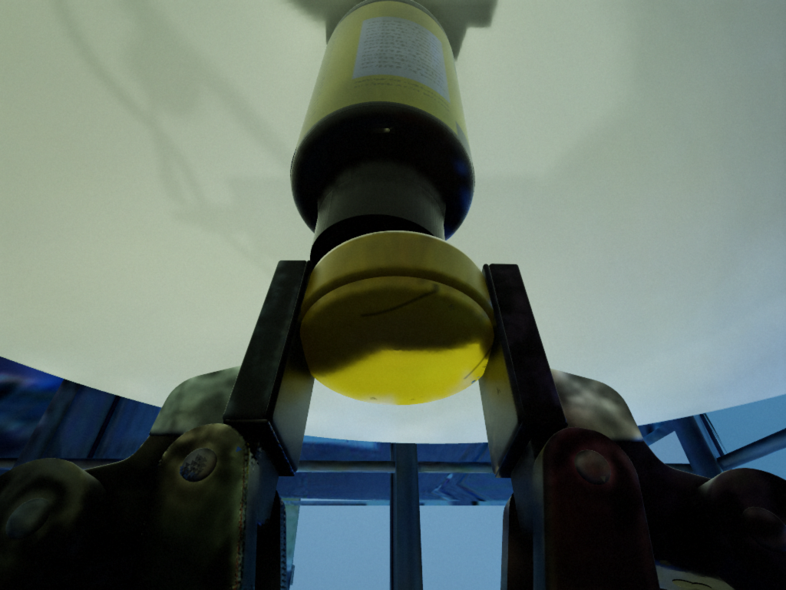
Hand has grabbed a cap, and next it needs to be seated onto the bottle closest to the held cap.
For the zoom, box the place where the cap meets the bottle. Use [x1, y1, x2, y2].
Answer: [140, 110, 480, 450]
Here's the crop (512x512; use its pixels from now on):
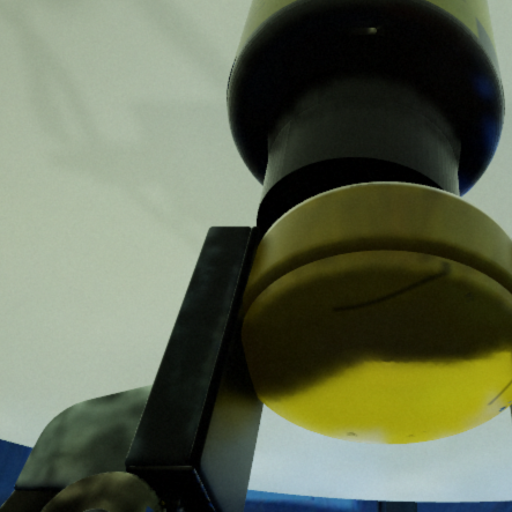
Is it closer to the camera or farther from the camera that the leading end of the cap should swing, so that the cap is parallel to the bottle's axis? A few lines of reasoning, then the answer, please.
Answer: If it were straight, the cap would be seen about 54° from end-on
It's seen about 47° from end-on
Its back end leans 54 - 47 = 7° closer to the camera, so its leading end points farther from the camera
Final answer: Closer
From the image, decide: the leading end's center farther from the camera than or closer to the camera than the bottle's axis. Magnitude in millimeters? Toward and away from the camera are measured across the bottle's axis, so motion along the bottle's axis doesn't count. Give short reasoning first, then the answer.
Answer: Leading end at [387, 291], bottle at [360, 236]
Gap along the axis ≈ 8.6 mm
Pushed straight on, it lands at [387, 247]
Its miss has a component of 10.2 px farther from the camera
Scale that way ≈ 4.23 px/mm
Offset = 10.2 / 4.23 = 2.4 mm
Final answer: Farther, 2.4 mm
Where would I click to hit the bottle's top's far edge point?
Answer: [360, 297]
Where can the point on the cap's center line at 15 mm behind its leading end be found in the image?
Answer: [386, 374]
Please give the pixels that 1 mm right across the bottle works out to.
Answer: 6.5
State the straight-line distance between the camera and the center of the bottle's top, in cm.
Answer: 9.1 cm
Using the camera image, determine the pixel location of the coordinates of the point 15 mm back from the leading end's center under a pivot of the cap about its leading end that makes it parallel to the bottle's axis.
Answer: [386, 381]
